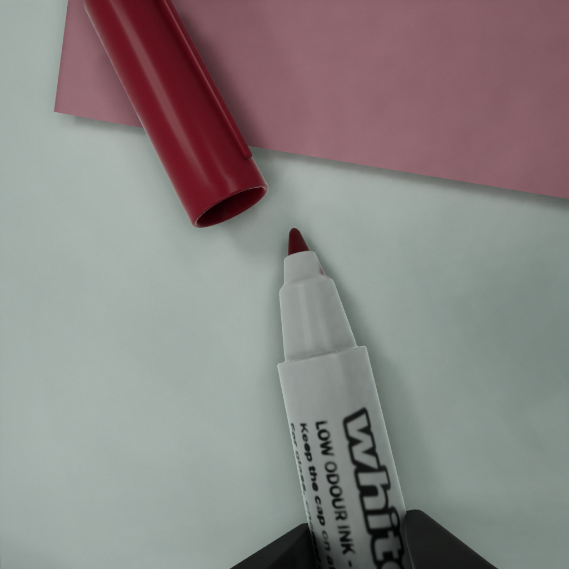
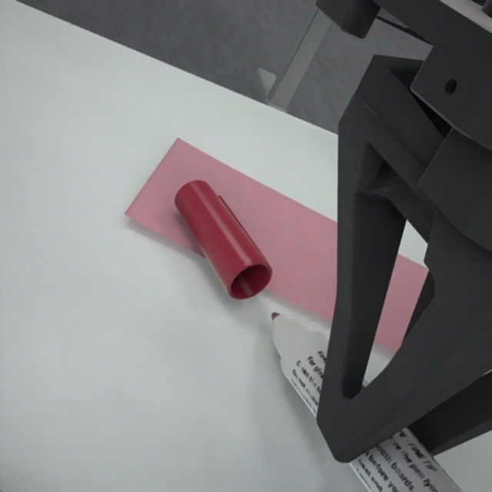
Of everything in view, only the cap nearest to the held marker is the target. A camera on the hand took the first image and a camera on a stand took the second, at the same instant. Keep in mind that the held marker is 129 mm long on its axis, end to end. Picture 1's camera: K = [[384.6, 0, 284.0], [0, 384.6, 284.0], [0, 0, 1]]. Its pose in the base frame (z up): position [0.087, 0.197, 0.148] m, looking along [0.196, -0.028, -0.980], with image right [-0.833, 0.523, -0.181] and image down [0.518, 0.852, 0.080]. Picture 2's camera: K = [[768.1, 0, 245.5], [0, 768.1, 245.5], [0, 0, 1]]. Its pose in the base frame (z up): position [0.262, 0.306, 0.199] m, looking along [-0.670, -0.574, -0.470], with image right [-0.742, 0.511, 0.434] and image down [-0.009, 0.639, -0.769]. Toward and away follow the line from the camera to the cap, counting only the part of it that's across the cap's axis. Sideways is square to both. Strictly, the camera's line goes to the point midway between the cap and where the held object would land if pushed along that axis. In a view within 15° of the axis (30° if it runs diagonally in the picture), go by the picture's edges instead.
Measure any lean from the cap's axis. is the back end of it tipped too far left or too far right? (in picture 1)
left
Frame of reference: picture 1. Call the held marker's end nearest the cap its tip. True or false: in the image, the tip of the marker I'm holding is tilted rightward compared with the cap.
True
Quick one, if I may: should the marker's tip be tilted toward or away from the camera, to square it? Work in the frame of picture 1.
Toward
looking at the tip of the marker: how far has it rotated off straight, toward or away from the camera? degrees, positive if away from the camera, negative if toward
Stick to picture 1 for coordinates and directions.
+12°
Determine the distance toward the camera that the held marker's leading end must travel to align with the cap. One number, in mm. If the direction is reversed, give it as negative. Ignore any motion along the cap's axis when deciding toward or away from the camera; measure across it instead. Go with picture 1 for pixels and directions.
5
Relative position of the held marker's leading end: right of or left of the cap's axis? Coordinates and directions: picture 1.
Right
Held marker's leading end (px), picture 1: (293, 226)
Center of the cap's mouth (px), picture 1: (231, 208)
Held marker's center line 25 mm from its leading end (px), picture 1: (320, 354)
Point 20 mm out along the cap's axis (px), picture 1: (282, 304)
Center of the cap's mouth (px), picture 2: (250, 281)
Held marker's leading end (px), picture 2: (272, 313)
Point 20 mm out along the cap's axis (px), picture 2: (282, 327)
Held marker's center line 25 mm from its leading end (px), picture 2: (306, 355)
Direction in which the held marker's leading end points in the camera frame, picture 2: [-0.36, -0.41, 0.84]
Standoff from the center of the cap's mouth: 8 mm
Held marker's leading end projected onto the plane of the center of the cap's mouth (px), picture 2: (261, 296)
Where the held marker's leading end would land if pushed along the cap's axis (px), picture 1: (274, 191)
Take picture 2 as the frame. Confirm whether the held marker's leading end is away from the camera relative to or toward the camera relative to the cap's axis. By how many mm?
Away, 10 mm
